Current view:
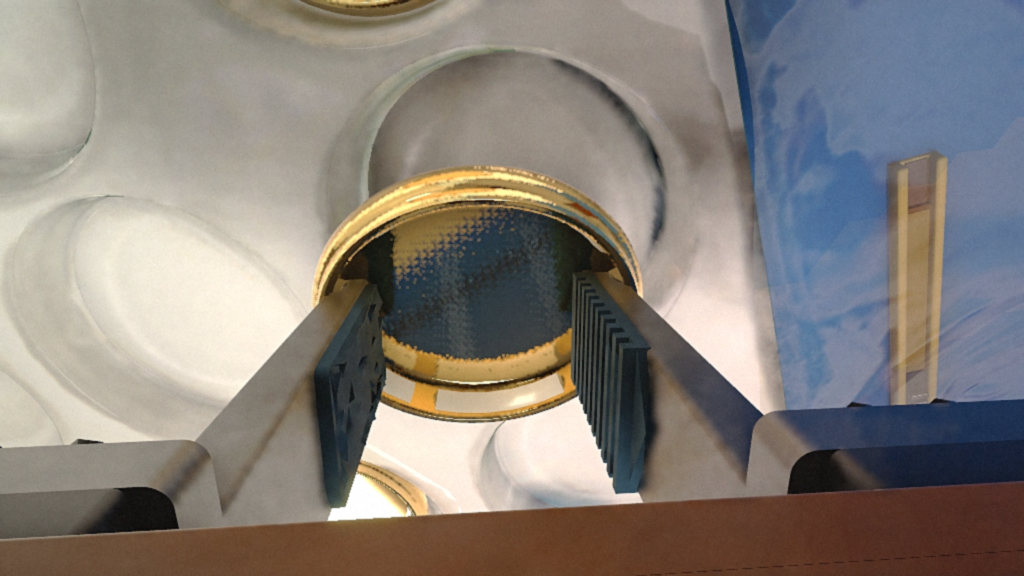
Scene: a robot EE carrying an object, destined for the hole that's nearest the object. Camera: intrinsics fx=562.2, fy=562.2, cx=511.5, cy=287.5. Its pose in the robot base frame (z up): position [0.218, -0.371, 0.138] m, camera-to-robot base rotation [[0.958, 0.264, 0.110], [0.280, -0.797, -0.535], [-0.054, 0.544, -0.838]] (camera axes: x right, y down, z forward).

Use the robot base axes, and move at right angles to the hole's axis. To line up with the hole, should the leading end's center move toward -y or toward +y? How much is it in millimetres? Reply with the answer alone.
+y, 6.7 mm

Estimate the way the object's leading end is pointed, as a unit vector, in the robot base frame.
[-0.17, 0.12, -0.98]

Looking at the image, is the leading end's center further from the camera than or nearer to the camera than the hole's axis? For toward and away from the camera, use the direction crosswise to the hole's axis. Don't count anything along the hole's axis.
Further

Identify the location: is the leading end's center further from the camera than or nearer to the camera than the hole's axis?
Further

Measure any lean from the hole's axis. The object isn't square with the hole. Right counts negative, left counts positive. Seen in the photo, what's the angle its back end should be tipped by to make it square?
9°

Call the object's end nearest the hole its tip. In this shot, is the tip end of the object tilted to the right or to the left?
It's tilted to the left.

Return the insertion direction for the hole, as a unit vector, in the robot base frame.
[0.00, 0.00, -1.00]

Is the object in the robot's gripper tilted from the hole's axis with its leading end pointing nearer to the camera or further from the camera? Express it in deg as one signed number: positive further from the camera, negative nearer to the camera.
-9

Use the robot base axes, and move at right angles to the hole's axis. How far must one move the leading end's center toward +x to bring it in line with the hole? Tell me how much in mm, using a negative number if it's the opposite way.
+3.6
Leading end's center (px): (480, 295)
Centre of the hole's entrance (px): (508, 244)
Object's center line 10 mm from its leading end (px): (481, 329)
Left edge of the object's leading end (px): (323, 287)
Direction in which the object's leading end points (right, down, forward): [-0.07, -0.68, 0.73]
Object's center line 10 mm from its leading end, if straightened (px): (475, 323)
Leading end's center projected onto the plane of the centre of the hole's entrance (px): (485, 264)
